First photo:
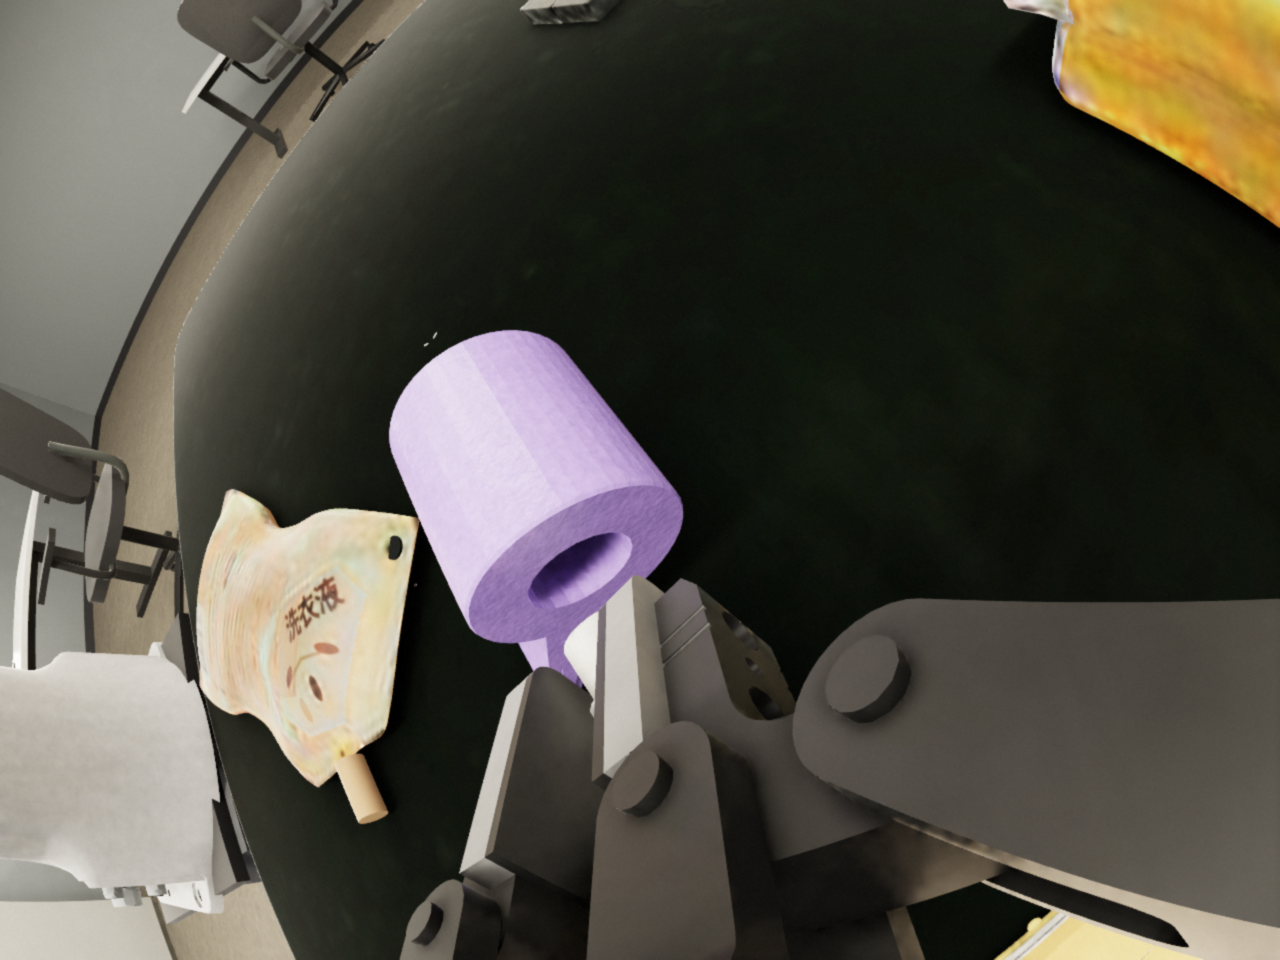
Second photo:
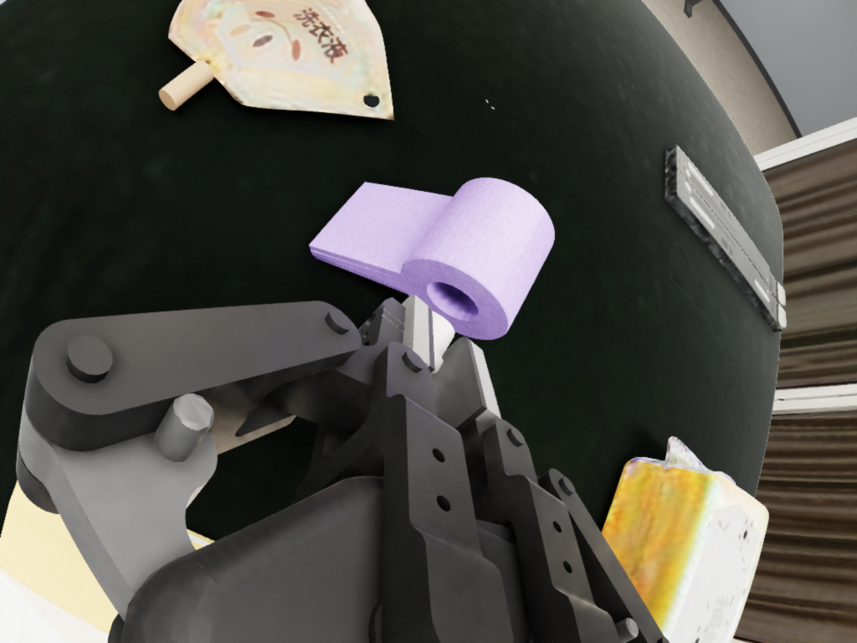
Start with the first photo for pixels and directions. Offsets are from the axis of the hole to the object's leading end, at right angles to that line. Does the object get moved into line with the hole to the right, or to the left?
right

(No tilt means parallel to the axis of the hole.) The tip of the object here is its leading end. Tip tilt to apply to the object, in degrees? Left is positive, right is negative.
-1.5°
